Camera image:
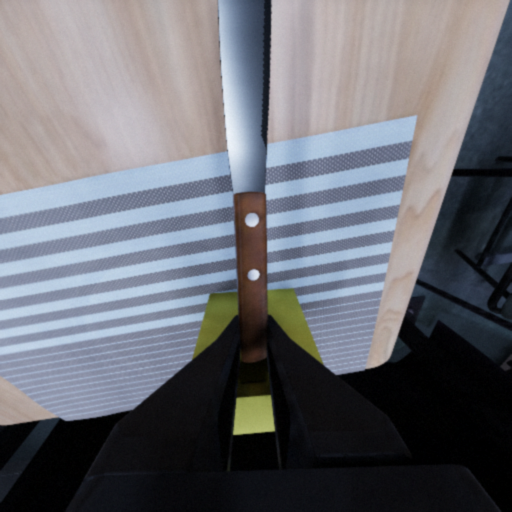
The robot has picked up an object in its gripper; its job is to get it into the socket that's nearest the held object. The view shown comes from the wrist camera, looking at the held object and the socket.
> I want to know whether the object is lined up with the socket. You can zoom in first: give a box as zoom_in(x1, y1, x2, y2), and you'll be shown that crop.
zoom_in(190, 270, 340, 420)
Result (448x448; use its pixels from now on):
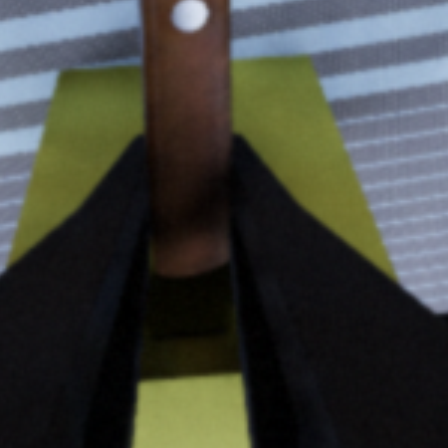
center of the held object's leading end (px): [189, 255]
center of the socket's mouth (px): [185, 292]
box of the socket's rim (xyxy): [128, 249, 245, 342]
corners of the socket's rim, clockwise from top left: [132, 257], [234, 249], [245, 333], [128, 342]
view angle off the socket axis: 30.0°
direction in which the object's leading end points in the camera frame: [0.02, 0.92, 0.39]
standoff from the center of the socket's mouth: 2.5 mm
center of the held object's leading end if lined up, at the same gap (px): [184, 285]
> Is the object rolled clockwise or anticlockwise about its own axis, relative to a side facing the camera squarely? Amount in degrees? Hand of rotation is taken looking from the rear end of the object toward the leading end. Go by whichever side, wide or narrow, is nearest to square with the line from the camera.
anticlockwise, 9.6°
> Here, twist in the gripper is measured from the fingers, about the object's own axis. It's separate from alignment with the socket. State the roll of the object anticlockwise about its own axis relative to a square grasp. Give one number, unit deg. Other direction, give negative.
10.8
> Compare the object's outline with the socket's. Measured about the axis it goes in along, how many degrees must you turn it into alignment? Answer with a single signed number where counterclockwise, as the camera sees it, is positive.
-8.8 degrees
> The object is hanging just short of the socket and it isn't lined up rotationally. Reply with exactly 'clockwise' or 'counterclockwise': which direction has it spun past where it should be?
counterclockwise
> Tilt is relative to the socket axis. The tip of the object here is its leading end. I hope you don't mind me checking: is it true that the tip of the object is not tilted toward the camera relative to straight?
No
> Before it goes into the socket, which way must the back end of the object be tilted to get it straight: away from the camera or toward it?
The back end must be tilted 4.6° toward the camera.
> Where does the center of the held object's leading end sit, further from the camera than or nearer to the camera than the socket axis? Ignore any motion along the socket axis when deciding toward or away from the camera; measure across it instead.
further
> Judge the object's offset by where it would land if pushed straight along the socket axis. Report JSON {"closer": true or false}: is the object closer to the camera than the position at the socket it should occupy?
{"closer": false}
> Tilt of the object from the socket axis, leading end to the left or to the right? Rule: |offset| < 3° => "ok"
ok
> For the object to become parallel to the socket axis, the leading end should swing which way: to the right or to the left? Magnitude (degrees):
right, 1.2°
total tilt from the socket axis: 4.7°
